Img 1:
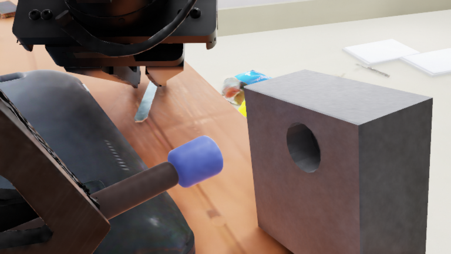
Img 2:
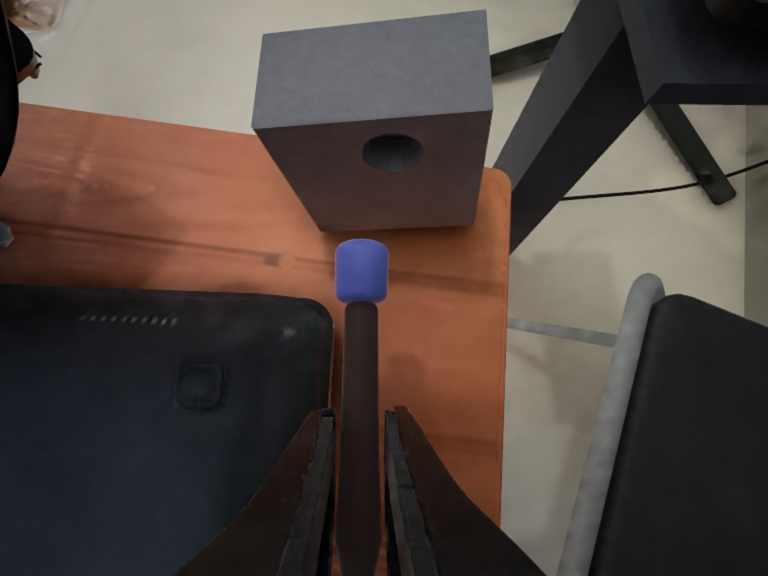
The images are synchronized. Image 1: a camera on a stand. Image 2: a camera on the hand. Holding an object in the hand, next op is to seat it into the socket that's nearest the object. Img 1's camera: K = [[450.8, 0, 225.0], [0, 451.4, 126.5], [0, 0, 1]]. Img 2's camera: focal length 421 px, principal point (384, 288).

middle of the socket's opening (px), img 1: (302, 147)
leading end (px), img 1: (215, 151)
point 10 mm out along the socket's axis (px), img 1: (278, 156)
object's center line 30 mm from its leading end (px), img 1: (127, 194)
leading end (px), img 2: (362, 243)
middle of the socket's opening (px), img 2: (392, 154)
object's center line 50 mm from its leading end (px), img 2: (359, 458)
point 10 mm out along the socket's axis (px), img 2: (392, 185)
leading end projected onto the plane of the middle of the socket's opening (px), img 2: (365, 143)
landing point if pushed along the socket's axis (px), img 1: (289, 126)
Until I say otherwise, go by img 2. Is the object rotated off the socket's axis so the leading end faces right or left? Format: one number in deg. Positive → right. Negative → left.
-1
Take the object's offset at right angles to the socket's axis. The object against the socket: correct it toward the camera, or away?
away
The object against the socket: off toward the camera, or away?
toward the camera
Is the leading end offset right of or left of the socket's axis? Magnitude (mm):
left, 7.5 mm
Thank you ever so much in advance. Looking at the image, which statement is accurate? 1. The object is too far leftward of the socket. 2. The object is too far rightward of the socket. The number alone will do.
1
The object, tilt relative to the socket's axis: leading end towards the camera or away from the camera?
towards
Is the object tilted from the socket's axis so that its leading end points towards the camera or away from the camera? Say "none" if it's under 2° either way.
towards
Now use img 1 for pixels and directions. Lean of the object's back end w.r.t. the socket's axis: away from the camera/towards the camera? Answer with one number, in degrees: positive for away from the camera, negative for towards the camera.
4
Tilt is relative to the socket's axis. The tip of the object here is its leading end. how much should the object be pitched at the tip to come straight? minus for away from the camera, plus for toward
-4°
